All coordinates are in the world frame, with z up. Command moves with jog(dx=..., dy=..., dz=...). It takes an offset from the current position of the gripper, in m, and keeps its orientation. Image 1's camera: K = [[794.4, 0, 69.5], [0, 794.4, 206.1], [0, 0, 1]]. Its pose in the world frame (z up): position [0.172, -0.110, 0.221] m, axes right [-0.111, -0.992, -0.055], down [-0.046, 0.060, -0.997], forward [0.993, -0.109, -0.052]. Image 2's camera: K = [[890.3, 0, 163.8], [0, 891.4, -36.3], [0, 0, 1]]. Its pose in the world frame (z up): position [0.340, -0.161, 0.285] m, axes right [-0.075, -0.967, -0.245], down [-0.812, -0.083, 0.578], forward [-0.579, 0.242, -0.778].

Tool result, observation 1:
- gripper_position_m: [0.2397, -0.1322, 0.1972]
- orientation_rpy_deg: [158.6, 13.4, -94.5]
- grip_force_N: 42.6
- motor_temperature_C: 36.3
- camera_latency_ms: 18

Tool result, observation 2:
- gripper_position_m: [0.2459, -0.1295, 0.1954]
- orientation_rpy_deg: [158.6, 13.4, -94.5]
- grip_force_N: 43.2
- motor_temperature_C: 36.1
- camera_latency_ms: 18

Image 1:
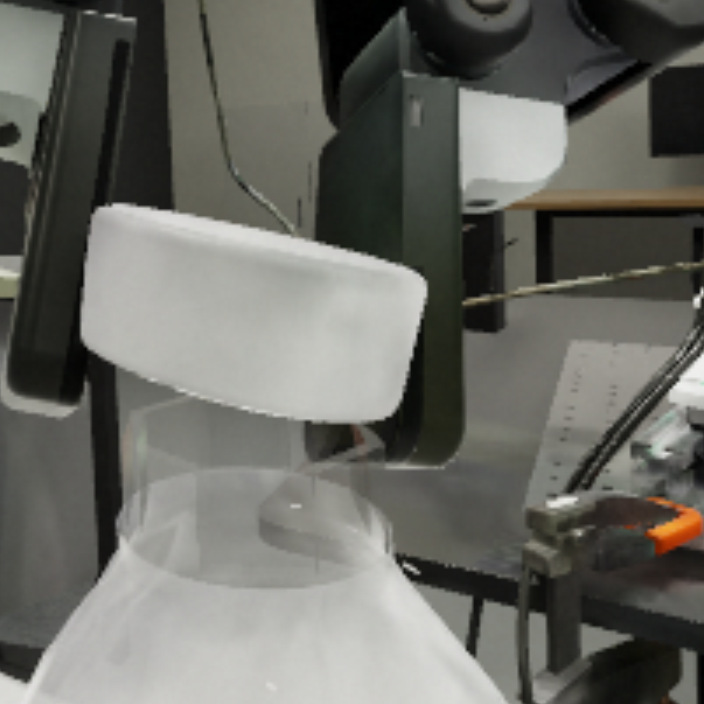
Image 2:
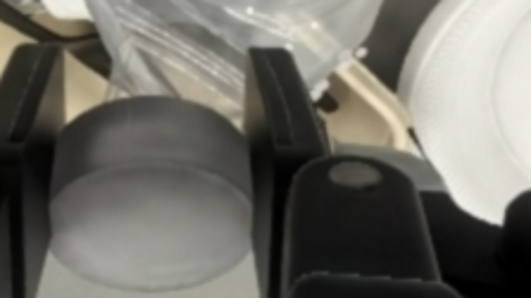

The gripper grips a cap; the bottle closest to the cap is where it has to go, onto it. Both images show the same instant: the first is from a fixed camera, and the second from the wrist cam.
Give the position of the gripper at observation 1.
[0.2397, -0.1322, 0.1972]
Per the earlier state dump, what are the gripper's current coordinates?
[0.2459, -0.1295, 0.1954]
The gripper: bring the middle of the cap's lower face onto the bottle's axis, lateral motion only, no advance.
jog(dx=0.0016, dy=-0.0020, dz=0.0000)
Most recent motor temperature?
36.1 C
